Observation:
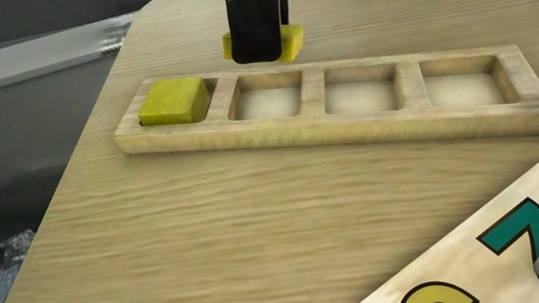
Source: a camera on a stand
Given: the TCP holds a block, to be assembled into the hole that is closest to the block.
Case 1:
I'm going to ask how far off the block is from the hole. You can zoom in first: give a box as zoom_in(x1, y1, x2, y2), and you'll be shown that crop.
zoom_in(180, 0, 370, 190)
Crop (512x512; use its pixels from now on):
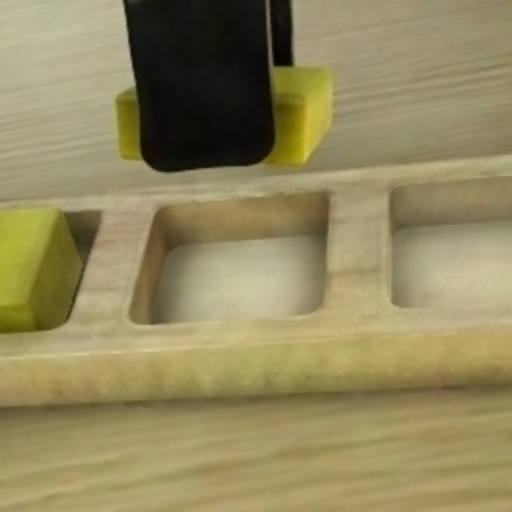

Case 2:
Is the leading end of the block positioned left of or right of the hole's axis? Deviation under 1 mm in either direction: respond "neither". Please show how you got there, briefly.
Bottom at x=231, y=143, hole at x=232, y=254
Gap along the axis ≈ 28.7 mm
Pushed straight in, it lands at x=256, y=268
Its miss has a component of 20.6 px right
Scale that way ≈ 4.97 px/mm
Offset = 20.6 / 4.97 = 4.1 mm
Answer: Right

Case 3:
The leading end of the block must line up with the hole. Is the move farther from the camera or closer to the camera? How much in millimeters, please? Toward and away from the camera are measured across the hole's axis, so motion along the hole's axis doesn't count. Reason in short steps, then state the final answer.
Bottom at x=231, y=143, hole at x=232, y=254
Gap along the axis ≈ 28.7 mm
Pushed straight in, it lands at x=256, y=268
Its miss has a component of 18.6 px closer to the camera
Scale that way ≈ 3.09 px/mm
Offset = 18.6 / 3.09 = 6.0 mm
Answer: 6.0 mm farther

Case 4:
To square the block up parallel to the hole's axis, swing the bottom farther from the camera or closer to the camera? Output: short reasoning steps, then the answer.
If it were straight, the block would be seen about 59° from end-on
It's seen about 77° from end-on
Its rear end leans 77 - 59 = 18° farther from the camera, so its bottom points closer to the camera
Answer: Farther

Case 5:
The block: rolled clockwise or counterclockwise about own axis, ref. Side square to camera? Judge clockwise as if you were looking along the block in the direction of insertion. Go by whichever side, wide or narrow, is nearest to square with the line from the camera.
Clockwise

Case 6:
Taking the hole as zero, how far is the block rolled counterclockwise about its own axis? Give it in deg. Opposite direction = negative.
-6

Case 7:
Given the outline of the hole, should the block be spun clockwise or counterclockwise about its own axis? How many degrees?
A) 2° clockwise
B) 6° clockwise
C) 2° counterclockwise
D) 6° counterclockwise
D

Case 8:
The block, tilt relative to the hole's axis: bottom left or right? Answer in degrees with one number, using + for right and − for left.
-10

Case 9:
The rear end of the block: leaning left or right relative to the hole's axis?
Right

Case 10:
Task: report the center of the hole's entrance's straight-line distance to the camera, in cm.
20.1 cm

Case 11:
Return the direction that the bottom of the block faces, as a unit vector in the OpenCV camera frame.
[0.02, 0.88, 0.47]

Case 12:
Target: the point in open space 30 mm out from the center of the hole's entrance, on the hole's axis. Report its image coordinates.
x=204, y=124

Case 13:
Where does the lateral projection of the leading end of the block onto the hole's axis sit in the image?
x=205, y=130
